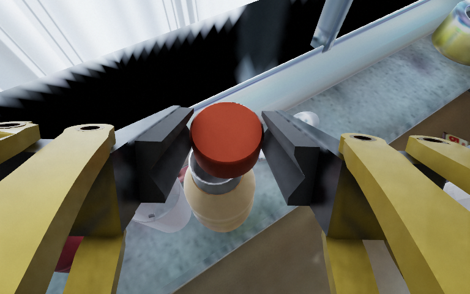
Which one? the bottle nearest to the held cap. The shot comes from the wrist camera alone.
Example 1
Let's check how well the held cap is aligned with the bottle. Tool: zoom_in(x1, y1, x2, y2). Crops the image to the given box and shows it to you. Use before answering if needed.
zoom_in(180, 90, 320, 230)
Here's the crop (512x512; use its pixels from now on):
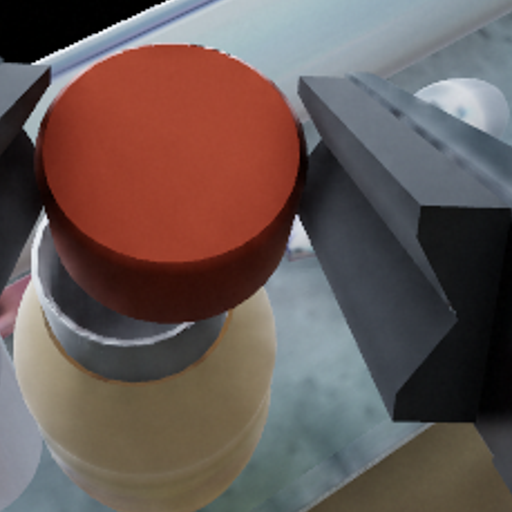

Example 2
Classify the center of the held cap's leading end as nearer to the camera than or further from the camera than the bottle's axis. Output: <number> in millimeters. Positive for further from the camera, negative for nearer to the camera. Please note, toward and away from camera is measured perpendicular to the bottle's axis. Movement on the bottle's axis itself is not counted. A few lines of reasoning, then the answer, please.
Bottom at [171, 209], bottle at [132, 253]
Gap along the axis ≈ 12.1 mm
Pushed straight on, it lands at [172, 241]
Its miss has a component of 8.6 px further from the camera
Scale that way ≈ 5.06 px/mm
Offset = 8.6 / 5.06 = 1.7 mm
So: 1.7

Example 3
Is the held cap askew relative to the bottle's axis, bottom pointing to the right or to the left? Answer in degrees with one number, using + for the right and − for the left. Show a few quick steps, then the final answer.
Bottom at [171, 209]
20 mm back along its center line: [172, 145]
If it were straight, that would be at [169, 144]
The difference has a component of 2.7 px to the right
At about 6.91 px/mm, that's 2.7 / 6.91 = 0.4 mm
Its tail end leans asin(0.4 / 20) = 1° that way, so its bottom points to the left
So: -1

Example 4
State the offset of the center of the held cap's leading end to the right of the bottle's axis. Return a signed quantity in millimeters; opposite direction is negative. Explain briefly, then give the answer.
Bottom at [171, 209], bottle at [132, 253]
Gap along the axis ≈ 12.1 mm
Pushed straight on, it lands at [172, 241]
Its miss has a component of 41.5 px to the right
Scale that way ≈ 5.62 px/mm
Offset = 41.5 / 5.62 = 7.4 mm
So: 7.4
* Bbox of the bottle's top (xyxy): [30, 167, 233, 350]
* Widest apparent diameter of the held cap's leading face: 240 px
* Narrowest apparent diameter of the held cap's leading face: 212 px
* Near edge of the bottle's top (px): [139, 351]
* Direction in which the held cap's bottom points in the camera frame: [-0.03, 0.46, 0.88]
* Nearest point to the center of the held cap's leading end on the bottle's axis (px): [127, 222]
